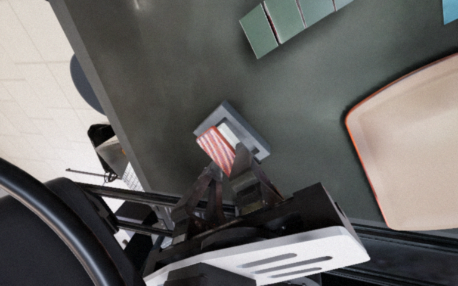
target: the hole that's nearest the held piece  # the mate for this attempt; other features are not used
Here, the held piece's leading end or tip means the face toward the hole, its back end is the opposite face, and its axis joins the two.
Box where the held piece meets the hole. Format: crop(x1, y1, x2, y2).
crop(180, 100, 290, 210)
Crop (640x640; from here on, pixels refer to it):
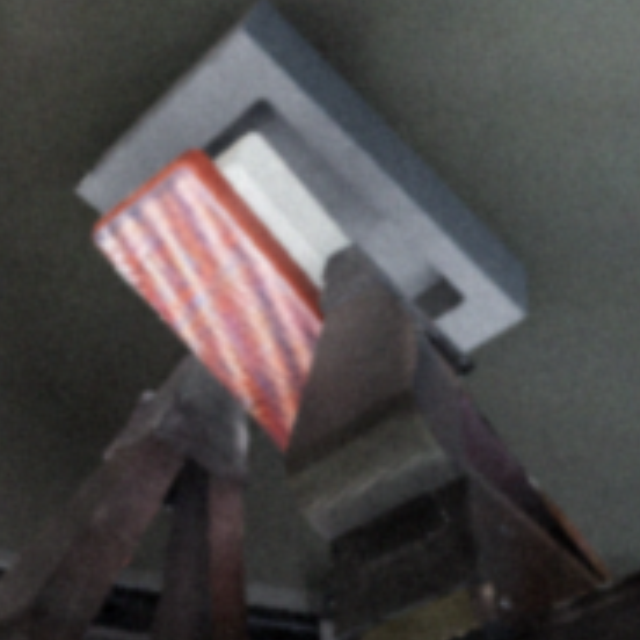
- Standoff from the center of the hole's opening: 33 mm
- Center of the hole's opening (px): [315, 242]
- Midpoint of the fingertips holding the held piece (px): [278, 307]

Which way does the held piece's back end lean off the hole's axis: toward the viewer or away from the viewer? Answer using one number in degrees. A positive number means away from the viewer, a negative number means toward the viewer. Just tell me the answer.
-8

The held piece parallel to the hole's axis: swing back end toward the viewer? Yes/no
No
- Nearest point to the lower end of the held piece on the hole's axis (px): [289, 322]
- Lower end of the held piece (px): [301, 295]
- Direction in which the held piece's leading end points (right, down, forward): [0.17, -0.42, 0.89]
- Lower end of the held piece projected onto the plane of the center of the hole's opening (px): [327, 217]
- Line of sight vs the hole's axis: 34°

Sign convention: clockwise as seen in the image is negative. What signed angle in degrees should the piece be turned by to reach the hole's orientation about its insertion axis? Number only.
4

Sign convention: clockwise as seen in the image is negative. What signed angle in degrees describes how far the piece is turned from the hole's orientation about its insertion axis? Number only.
-4
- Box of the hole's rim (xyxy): [163, 95, 468, 367]
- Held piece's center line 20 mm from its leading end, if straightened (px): [282, 354]

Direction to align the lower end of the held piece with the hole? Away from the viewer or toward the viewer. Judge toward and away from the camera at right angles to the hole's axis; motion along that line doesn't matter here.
Away

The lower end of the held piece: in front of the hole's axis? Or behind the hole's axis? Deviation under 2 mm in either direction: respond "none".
In front
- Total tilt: 8°
